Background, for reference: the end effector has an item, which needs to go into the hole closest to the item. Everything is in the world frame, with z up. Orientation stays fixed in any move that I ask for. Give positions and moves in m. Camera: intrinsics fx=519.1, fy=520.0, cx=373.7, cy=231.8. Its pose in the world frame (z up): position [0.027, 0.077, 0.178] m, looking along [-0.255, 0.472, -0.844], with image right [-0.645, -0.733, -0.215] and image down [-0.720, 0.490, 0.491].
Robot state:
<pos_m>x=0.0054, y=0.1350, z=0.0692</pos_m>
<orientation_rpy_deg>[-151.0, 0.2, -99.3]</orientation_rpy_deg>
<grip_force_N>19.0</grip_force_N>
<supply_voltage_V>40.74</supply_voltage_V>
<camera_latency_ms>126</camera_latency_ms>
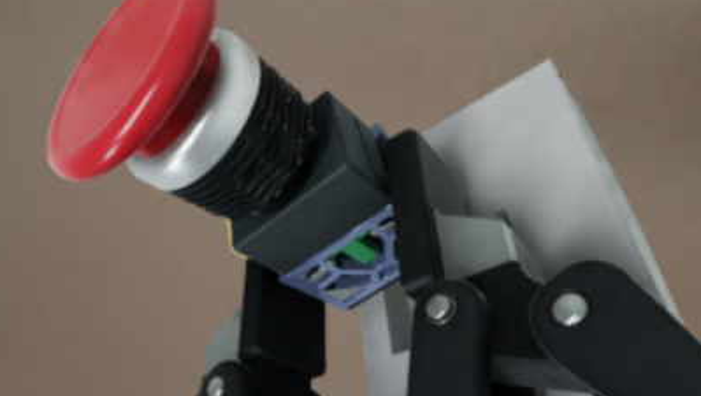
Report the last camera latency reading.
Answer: 126 ms
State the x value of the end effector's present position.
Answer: 0.0054 m
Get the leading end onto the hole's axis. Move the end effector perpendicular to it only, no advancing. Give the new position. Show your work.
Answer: Now at x=0.0054, y=0.1350, z=0.0692
Move by x=-0.0097, y=-0.0112, z=0.0133
x: 0.0054 - 0.0097 = -0.0043
y: 0.1350 - 0.0112 = 0.1238
z: 0.0692 + 0.0133 = 0.0825
So: x=-0.0043, y=0.1238, z=0.0825
